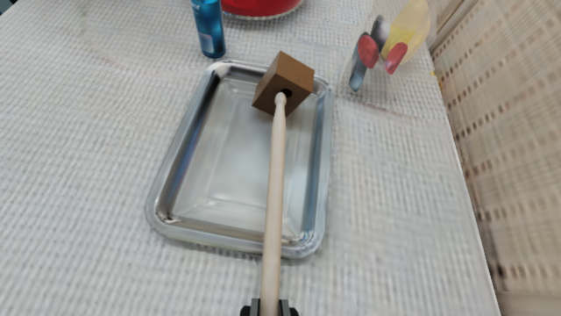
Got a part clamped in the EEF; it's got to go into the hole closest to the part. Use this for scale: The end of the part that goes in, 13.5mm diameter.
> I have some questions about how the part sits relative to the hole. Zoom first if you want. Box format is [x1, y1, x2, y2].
[230, 50, 330, 150]
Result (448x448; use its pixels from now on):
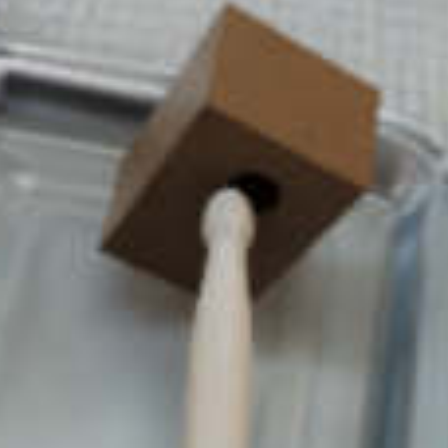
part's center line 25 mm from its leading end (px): (225, 269)
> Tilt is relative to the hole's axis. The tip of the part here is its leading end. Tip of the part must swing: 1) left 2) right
2
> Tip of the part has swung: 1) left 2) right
1
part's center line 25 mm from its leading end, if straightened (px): (216, 267)
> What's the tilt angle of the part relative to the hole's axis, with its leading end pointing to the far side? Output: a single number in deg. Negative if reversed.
-1
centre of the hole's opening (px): (254, 192)
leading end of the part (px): (230, 194)
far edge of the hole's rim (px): (250, 211)
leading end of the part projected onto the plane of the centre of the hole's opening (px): (231, 189)
